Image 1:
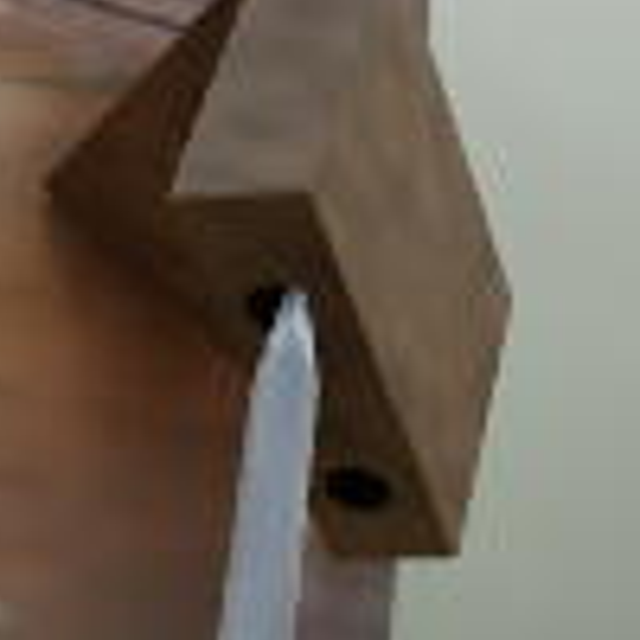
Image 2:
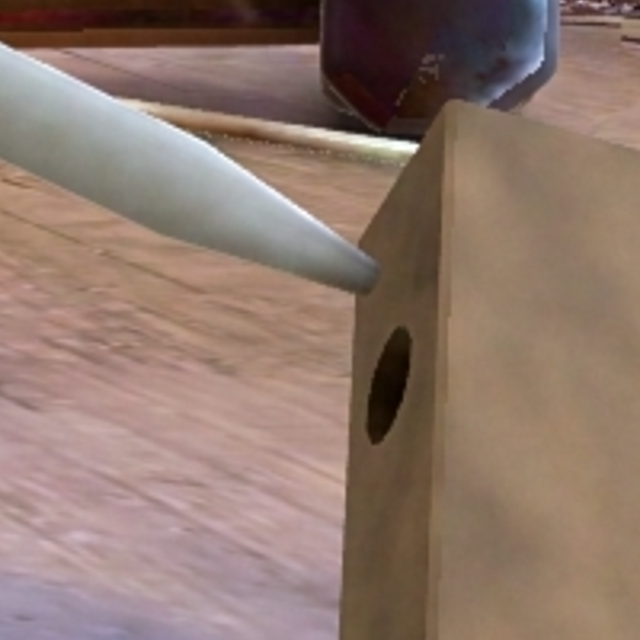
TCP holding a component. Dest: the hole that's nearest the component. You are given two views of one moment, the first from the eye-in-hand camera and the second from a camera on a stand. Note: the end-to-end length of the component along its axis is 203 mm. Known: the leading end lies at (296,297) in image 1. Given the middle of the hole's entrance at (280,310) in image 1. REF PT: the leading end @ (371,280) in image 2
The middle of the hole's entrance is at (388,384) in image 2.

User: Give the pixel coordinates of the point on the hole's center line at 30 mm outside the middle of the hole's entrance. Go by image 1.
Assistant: (202,563)
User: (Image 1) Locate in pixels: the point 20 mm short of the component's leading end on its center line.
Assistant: (274,445)
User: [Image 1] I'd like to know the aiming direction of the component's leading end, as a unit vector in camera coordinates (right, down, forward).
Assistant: [-0.04, -0.45, 0.89]
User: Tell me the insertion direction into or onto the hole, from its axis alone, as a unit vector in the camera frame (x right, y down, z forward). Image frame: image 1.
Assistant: [0.10, -0.56, 0.82]
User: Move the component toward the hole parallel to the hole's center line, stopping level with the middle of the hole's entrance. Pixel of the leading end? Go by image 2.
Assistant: (414,292)
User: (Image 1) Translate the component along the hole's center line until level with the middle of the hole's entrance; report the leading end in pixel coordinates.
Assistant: (302,278)
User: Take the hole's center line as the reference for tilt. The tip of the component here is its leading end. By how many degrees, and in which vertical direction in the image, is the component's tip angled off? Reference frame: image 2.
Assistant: 10° down
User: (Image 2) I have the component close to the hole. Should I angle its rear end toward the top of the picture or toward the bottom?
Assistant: Bottom
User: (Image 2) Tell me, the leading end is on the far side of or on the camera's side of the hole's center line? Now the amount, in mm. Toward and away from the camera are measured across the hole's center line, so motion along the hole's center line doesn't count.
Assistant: 0.2 mm to the camera's side
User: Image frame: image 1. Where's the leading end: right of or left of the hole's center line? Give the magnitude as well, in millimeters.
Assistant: 1.1 mm right
